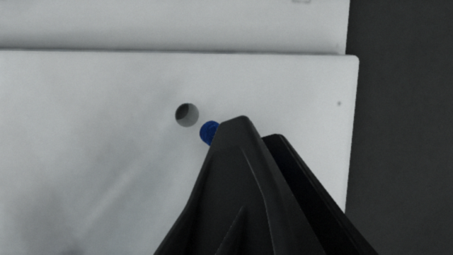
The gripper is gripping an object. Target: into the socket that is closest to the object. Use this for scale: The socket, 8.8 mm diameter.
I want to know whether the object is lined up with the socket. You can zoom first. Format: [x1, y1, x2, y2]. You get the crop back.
[130, 80, 230, 180]
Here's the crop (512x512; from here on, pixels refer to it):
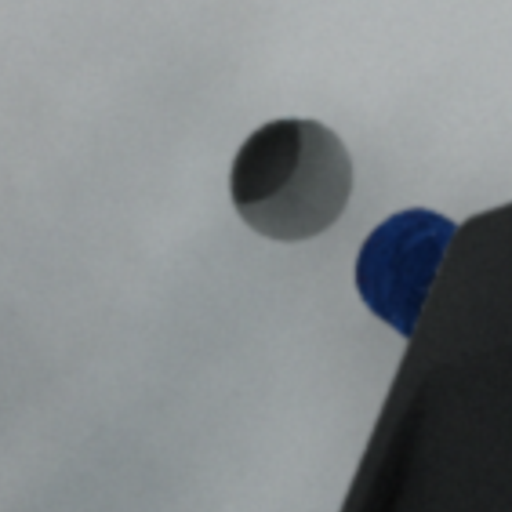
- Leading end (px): [406, 263]
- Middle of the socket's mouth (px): [292, 179]
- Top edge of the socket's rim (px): [291, 118]
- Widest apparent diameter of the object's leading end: 120 px
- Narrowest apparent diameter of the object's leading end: 103 px
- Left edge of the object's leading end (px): [350, 270]
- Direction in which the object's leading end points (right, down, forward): [-0.46, -0.28, 0.85]
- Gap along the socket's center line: 14.5 mm
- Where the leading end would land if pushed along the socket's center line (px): [344, 220]

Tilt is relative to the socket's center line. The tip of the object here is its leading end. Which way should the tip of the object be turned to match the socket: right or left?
Right

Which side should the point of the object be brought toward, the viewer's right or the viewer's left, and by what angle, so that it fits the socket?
The viewer's right, 7°

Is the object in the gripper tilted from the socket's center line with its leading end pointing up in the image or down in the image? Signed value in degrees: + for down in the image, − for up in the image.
-5

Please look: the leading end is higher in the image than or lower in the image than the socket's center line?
Lower

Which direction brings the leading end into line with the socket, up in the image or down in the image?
Up

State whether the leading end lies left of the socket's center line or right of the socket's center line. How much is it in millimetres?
Right, 3.9 mm
